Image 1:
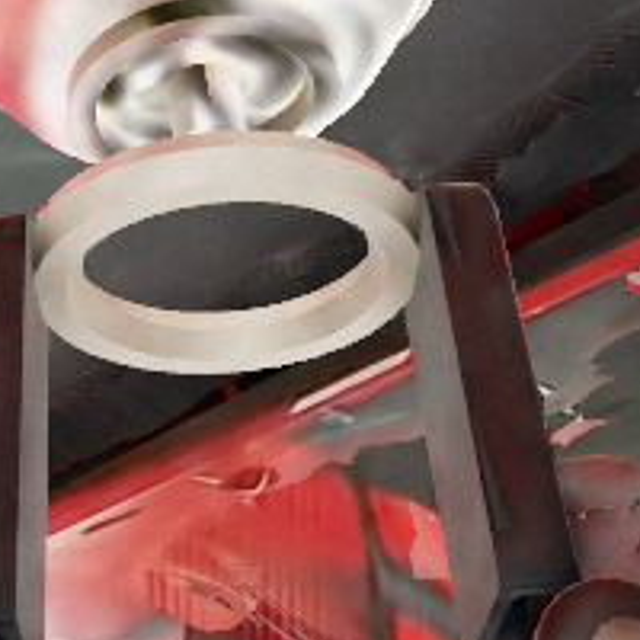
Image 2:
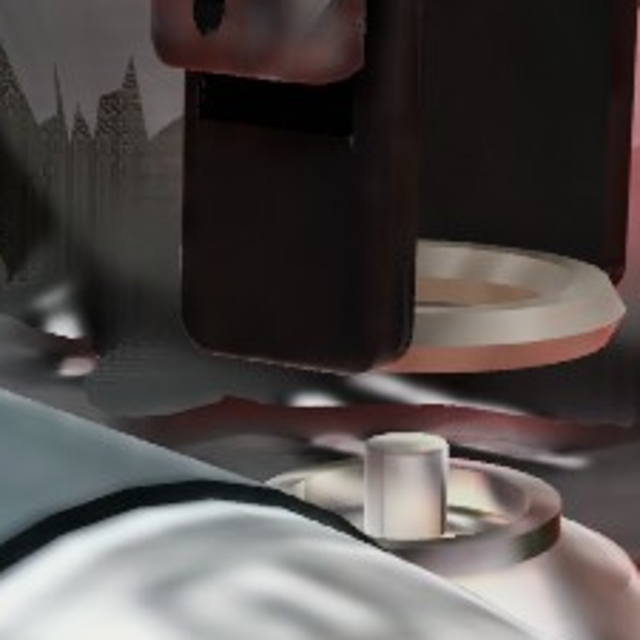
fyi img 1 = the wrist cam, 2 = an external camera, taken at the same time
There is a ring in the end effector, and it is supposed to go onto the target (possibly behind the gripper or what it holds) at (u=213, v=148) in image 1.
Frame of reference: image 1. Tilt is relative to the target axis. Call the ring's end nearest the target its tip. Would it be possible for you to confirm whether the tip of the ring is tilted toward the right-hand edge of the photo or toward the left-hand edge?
It is tilted toward the right-hand edge.
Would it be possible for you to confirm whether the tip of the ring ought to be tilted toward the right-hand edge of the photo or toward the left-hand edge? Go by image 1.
It ought to be tilted toward the left-hand edge.
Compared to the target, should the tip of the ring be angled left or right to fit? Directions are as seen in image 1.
Left.
